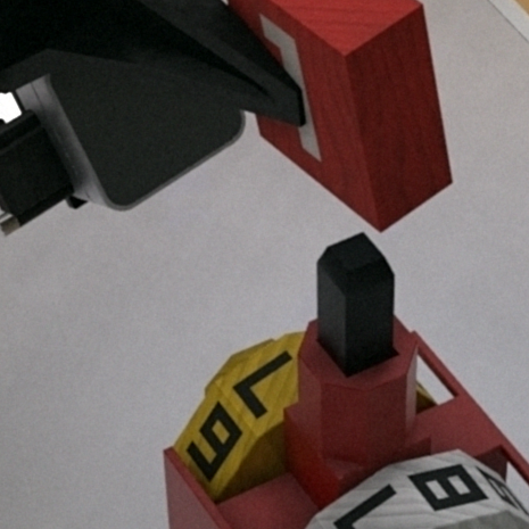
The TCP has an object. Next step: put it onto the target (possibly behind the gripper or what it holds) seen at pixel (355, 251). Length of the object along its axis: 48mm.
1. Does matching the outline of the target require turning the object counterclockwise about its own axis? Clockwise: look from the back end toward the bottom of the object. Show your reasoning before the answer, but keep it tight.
Across its bottom, its midline runs from [318, 184] to [391, 134]
Matched to the target, that would run from [313, 178] to [396, 140]
So it's rolled about 13° counterclockwise
So: No
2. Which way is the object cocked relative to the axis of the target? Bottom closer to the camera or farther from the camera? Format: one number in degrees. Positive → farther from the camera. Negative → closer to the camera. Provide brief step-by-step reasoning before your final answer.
If it were straight, the object would be seen about 47° from end-on
It's seen about 45° from end-on
Its back end leans 47 - 45 = 2° closer to the camera, so its bottom points farther from the camera
So: 2
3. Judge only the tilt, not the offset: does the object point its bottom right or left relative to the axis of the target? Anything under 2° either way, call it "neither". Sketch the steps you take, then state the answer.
Bottom at [355, 159]
30 mm back along its center line: [332, 50]
If it were straight, that would be at [356, 45]
The difference has a component of 23.5 px left
At about 5.16 px/mm, that's 23.5 / 5.16 = 4.6 mm
Its back end leans asin(4.6 / 30) = 9° that way, so its bottom points right
So: Right
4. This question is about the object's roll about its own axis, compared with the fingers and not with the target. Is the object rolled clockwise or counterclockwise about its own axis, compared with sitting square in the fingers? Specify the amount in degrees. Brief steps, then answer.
Across its bottom, its midline runs from [318, 184] to [391, 134]
Square in the fingers, that would run from [318, 184] to [391, 134]
So it's rolled about 0°
So: 0°
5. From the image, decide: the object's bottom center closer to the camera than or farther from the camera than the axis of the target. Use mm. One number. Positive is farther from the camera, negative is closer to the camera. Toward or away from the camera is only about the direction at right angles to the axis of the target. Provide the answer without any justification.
11.4
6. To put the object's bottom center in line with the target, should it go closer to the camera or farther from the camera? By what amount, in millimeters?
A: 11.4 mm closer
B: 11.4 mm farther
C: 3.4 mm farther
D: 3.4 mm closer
A
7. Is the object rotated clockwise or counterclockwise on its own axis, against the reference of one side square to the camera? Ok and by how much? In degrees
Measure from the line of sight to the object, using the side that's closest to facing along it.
30° counterclockwise
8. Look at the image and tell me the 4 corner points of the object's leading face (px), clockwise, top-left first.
[259, 136], [330, 88], [454, 183], [380, 234]
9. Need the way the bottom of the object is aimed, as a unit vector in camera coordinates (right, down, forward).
[0.16, 0.63, 0.76]
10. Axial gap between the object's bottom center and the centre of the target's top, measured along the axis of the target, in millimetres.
15.1 mm
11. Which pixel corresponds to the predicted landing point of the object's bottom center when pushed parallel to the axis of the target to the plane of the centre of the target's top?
[354, 213]
